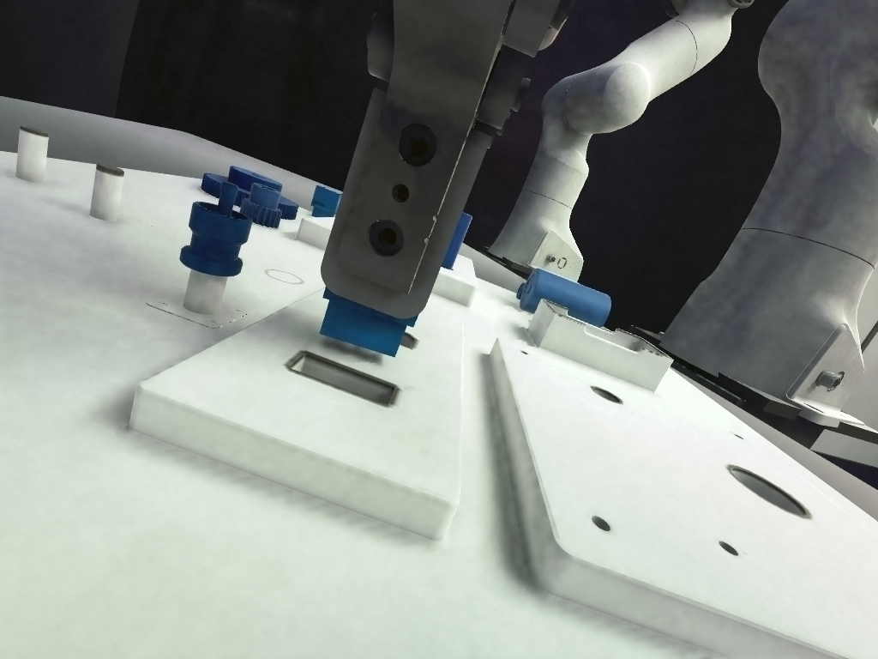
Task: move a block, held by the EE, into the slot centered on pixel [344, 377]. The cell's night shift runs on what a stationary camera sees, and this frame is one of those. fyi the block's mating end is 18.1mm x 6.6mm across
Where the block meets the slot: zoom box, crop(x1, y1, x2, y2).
crop(260, 280, 450, 470)
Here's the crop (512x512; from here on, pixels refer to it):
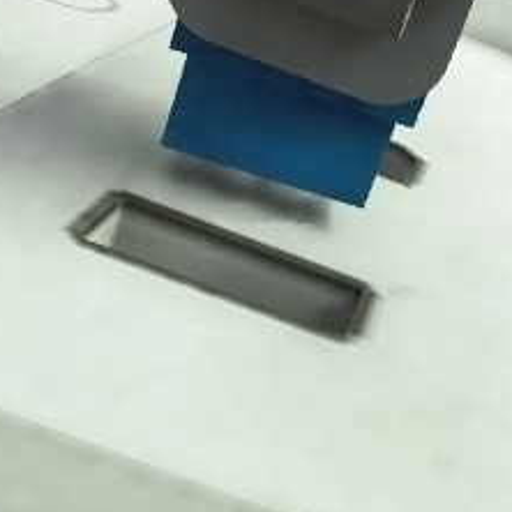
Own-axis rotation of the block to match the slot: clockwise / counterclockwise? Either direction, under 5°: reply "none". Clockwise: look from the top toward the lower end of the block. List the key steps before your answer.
Across its lower end, its midline runs from (166, 133) to (365, 196)
Matched to the slot, that would run from (170, 128) to (364, 202)
So it's rolled about 9° counterclockwise
Answer: Clockwise
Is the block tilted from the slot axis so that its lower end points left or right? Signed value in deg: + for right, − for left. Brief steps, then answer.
Lower end at (267, 165)
10 mm back along its center line: (304, 60)
If it were straight, that would be at (304, 60)
The difference has a component of 0.1 px left
At about 12.01 px/mm, that's 0.1 / 12.01 = 0.0 mm
Its top leans asin(0.0 / 10) = 0° that way
Answer: 0
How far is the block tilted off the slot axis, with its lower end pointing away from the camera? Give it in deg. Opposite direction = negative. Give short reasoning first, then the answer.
Lower end at (267, 165)
10 mm back along its center line: (304, 60)
If it were straight, that would be at (304, 60)
The difference has a component of 0.0 px closer to the camera
At about 3.1 px/mm, that's 0.0 / 3.1 = 0.0 mm
Its top leans asin(0.0 / 10) = 0° that way
Answer: 0
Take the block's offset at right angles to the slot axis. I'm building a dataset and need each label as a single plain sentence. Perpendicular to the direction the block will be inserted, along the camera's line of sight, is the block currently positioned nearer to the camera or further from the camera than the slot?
It is positioned further from the camera.
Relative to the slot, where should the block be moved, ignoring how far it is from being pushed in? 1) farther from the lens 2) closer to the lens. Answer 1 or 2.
2
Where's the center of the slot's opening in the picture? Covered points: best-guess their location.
(228, 262)
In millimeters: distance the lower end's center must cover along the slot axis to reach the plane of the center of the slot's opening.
3.1 mm
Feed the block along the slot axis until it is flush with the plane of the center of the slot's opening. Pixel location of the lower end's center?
(256, 196)
